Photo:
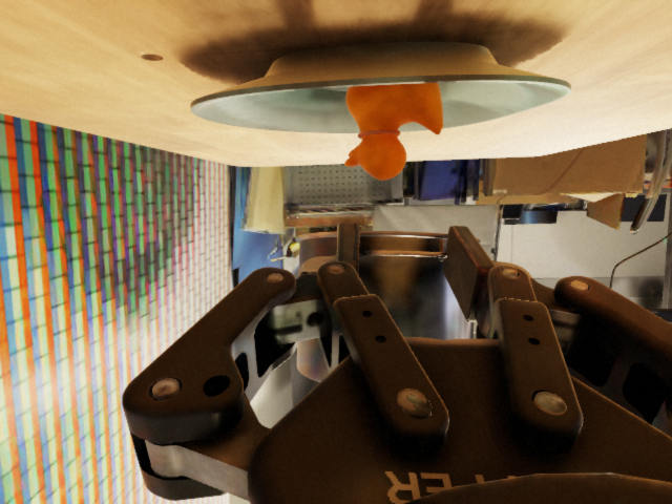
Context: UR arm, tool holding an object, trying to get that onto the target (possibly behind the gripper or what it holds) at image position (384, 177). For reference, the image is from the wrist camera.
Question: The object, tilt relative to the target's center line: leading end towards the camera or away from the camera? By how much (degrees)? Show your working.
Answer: If it were straight, the object would be seen about 96° from end-on
It's seen about 85° from end-on
Its tail end leans 96 - 85 = 11° towards the camera, so its leading end points away from the camera
So: 11° away
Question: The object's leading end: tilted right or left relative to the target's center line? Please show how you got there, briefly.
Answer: Leading end at [385, 239]
30 mm back along its center line: [384, 296]
If it were straight, that would be at [386, 294]
The difference has a component of 1.9 px left
At about 1.88 px/mm, that's 1.9 / 1.88 = 1.0 mm
Its tail end leans asin(1.0 / 30) = 2° that way, so its leading end points right
So: Right
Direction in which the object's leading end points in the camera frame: [0.02, -1.00, 0.05]
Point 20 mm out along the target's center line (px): [384, 216]
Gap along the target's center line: 32.5 mm
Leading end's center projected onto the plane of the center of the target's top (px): [384, 177]
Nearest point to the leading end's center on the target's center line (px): [385, 239]
